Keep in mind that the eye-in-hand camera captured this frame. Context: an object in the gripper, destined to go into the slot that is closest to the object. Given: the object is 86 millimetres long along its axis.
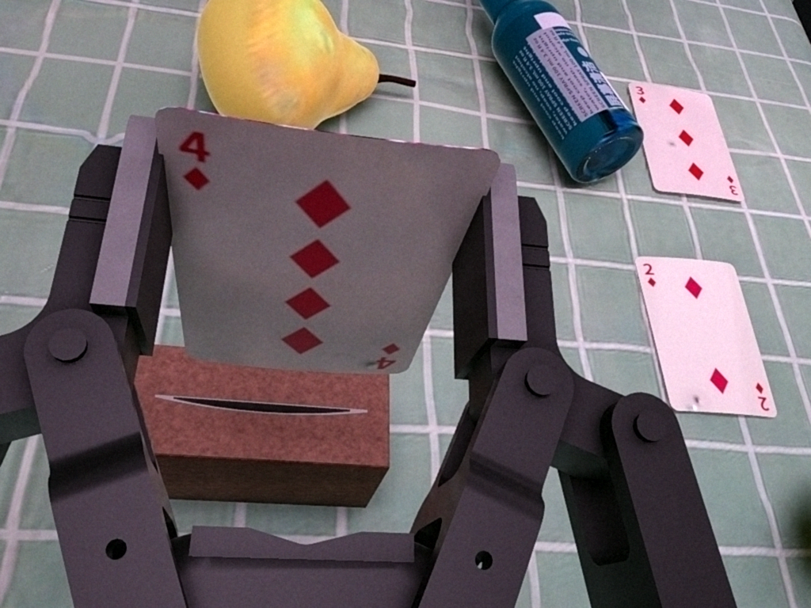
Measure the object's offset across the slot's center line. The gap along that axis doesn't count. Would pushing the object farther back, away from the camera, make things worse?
No
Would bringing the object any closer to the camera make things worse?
Yes
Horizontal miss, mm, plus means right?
8 mm
